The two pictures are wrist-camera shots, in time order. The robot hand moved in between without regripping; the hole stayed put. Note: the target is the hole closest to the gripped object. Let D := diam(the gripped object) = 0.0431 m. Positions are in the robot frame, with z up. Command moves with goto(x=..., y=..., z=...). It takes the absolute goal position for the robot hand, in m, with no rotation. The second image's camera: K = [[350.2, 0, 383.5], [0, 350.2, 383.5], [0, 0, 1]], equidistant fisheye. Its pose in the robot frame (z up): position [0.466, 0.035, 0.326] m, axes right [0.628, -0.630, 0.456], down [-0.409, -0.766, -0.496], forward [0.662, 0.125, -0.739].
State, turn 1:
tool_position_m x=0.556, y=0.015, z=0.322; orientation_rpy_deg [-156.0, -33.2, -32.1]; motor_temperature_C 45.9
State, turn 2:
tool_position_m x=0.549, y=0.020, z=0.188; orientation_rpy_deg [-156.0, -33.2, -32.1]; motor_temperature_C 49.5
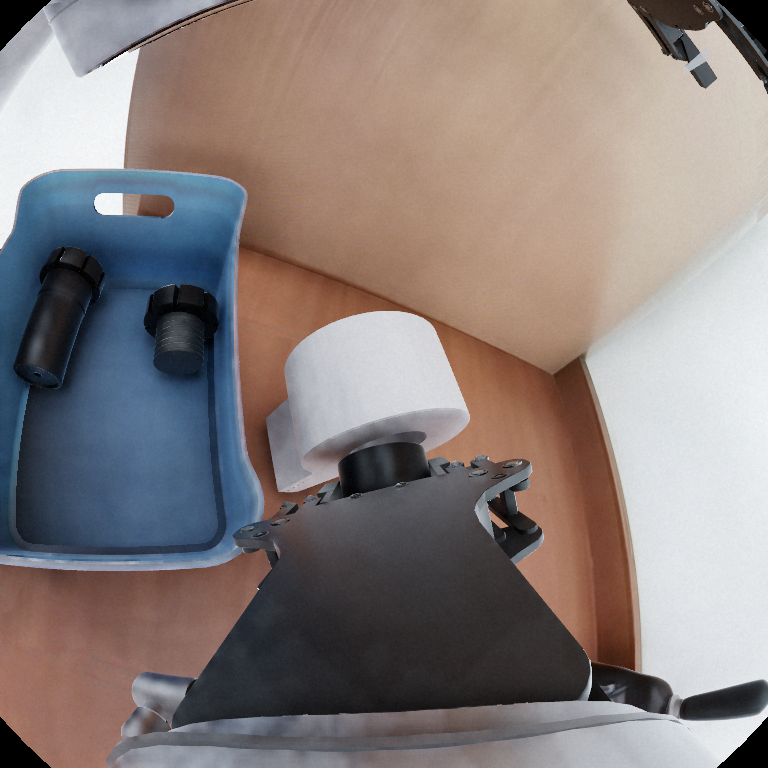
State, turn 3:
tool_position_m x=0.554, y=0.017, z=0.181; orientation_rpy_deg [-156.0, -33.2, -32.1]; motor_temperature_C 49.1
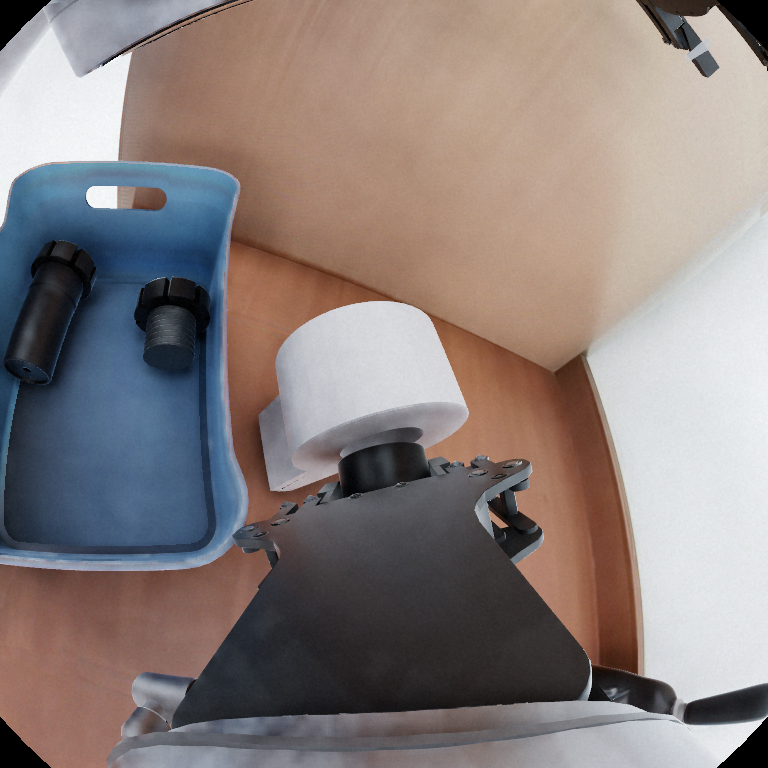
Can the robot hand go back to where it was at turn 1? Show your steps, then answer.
Now at x=0.554, y=0.017, z=0.181
Move by x=0.002, y=-0.002, z=0.141
x: 0.554 + 0.002 = 0.556
y: 0.017 - 0.002 = 0.015
z: 0.181 + 0.141 = 0.322
Answer: goto(x=0.556, y=0.015, z=0.322)
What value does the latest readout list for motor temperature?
49.1 C
